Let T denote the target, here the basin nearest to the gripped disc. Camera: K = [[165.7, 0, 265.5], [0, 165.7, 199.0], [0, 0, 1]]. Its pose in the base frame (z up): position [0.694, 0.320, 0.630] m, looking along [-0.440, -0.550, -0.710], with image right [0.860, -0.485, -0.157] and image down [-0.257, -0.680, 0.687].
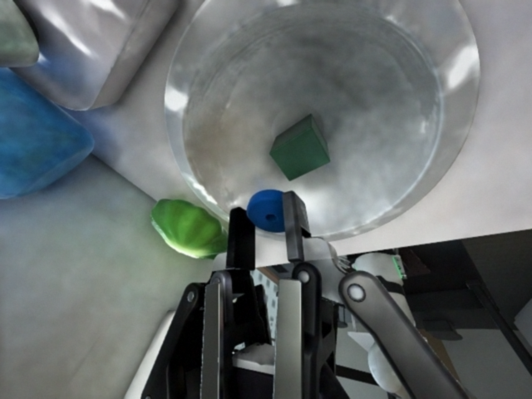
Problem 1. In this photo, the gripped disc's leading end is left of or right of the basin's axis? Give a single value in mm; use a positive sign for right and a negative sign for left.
-10.7
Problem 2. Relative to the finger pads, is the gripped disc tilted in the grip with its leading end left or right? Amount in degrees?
2 degrees right
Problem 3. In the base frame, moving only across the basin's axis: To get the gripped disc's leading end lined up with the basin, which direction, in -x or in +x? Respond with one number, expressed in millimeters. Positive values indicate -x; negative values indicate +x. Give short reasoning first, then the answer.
Move right ≈ 10.7 mm, along [0.86, -0.51, 0.00]
Move away from the camera ≈ -24.2 mm, along [-0.51, -0.86, 0.00]
x: 10.7 × 0.86 + -24.2 × -0.51 = 21.5 mm
Answer: -21.5
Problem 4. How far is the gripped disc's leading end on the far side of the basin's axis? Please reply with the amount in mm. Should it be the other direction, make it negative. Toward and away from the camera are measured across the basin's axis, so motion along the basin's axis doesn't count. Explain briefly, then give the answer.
Leading end at (273, 207), basin at (294, 173)
Gap along the axis ≈ 9.5 mm
Pushed straight in, it lands at (275, 198)
Its miss has a component of 27.1 px away from the camera
Scale that way ≈ 1.12 px/mm
Offset = 27.1 / 1.12 = 24.2 mm
Answer: 24.2
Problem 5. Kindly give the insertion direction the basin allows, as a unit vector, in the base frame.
[0.00, 0.00, -1.00]
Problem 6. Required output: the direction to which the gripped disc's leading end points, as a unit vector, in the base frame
[0.02, 0.00, -1.00]
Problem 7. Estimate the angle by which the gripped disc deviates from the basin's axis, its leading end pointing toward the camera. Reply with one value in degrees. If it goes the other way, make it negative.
1
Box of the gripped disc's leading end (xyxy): [249, 188, 299, 222]
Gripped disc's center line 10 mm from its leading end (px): (271, 218)
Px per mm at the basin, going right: 1.6
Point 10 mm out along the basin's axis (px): (293, 182)
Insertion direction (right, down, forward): [0.16, -0.69, 0.71]
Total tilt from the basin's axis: 1 degree
